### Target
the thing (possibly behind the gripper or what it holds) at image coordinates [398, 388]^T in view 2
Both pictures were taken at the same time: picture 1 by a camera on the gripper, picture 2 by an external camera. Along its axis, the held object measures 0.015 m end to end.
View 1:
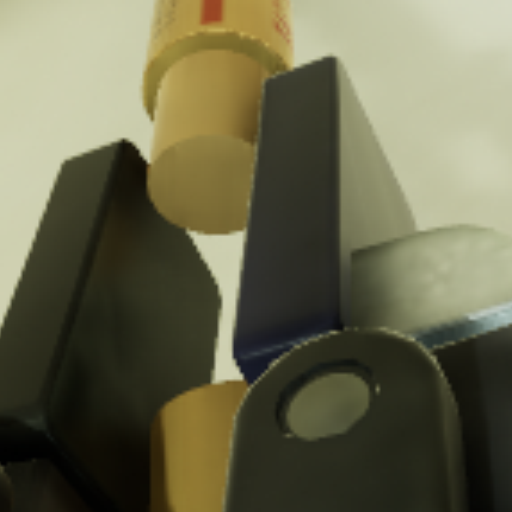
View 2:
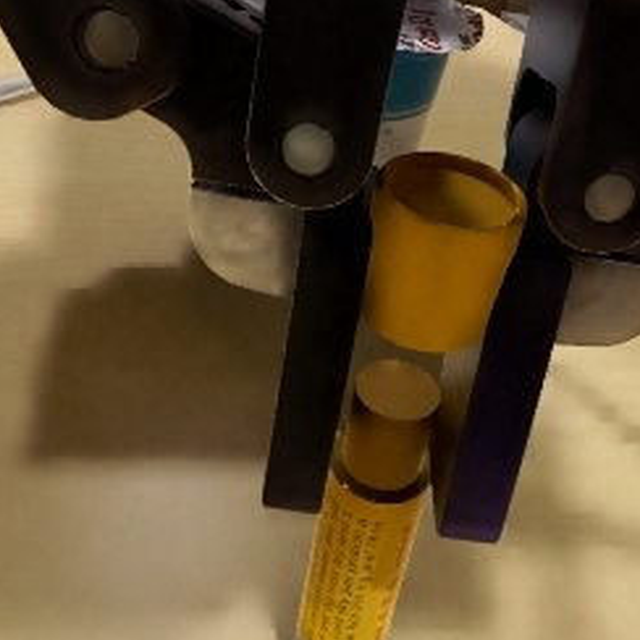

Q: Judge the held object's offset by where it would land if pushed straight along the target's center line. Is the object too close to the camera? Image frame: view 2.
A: Yes.
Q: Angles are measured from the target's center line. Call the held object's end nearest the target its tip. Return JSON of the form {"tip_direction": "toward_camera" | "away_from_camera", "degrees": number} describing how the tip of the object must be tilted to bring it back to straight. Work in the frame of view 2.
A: {"tip_direction": "toward_camera", "degrees": 5}
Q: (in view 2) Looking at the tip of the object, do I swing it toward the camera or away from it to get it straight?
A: Toward
